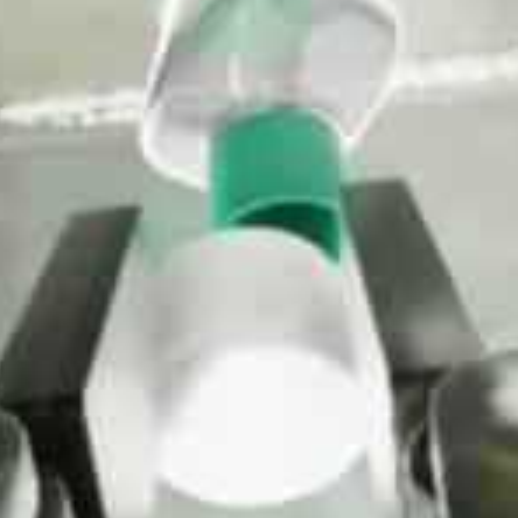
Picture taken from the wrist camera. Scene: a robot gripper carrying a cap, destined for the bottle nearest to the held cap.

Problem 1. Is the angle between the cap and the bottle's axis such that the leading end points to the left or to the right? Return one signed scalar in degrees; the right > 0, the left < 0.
-2
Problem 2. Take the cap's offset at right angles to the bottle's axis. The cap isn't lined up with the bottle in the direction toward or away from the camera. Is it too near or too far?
Too near
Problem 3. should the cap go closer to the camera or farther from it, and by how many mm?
farther from the camera, 12.9 mm
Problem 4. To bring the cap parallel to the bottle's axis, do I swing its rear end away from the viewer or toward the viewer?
Away
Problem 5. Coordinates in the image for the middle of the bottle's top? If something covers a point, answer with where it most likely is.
[285, 242]
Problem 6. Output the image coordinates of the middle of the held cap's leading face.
[244, 310]
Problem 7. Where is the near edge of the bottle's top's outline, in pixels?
[282, 196]
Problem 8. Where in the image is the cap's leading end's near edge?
[232, 227]
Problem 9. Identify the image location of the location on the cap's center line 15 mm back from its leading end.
[256, 409]
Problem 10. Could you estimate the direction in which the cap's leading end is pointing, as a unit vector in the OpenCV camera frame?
[-0.09, -0.56, 0.82]
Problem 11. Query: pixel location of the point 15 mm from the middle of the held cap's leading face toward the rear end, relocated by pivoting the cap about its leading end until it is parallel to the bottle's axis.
[256, 434]
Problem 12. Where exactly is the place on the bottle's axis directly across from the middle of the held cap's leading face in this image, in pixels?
[301, 358]
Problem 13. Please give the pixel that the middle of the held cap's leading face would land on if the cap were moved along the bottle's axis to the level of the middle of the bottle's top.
[232, 189]
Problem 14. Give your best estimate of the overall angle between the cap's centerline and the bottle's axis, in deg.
17 deg
